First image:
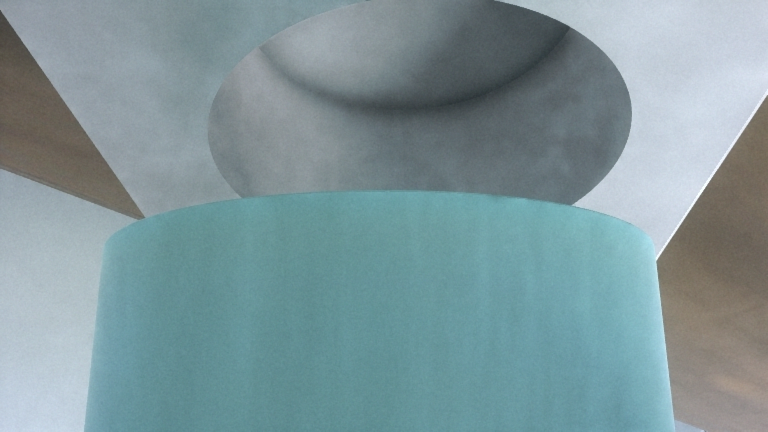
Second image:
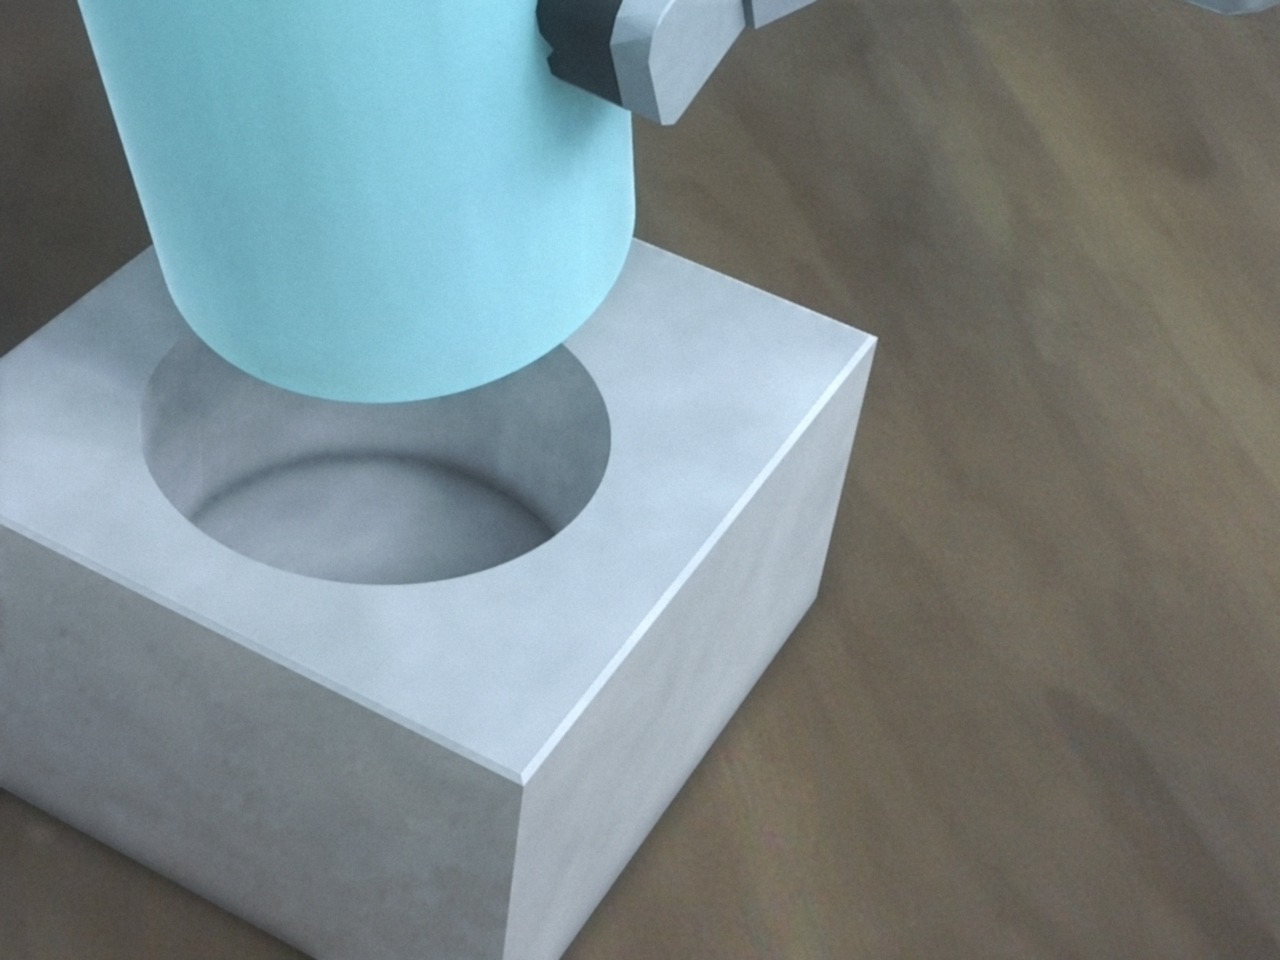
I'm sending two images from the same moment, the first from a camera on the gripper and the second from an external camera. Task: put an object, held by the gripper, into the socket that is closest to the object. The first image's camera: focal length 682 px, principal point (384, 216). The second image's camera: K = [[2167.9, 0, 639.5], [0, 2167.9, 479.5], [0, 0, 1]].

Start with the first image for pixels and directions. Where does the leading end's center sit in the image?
(379, 266)
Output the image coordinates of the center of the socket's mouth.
(417, 155)
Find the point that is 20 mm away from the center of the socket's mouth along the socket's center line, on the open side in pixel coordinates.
(423, 270)
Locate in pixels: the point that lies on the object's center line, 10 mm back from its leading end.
(379, 348)
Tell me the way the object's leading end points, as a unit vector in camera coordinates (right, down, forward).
[-0.01, -0.96, 0.26]
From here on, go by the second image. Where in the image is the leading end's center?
(398, 216)
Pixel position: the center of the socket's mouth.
(378, 419)
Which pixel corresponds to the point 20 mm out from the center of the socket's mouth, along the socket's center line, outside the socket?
(383, 303)
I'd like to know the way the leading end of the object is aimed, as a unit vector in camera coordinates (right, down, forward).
[0.03, 0.58, 0.81]
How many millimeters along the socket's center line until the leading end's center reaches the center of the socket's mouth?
24.8 mm
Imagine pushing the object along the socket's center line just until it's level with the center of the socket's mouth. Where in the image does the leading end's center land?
(391, 360)
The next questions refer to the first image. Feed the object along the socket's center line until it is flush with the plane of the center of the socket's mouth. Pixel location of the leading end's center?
(377, 108)
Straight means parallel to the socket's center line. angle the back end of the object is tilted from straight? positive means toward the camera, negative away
-15°
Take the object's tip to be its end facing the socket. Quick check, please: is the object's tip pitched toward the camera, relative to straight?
Yes
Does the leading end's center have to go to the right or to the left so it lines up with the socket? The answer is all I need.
Right
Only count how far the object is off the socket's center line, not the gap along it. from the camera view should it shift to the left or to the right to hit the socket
to the right
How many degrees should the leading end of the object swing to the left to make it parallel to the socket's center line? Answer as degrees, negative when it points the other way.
1
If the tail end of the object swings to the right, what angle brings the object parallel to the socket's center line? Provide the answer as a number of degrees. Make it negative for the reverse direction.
1
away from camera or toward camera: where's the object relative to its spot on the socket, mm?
toward camera, 11.7 mm
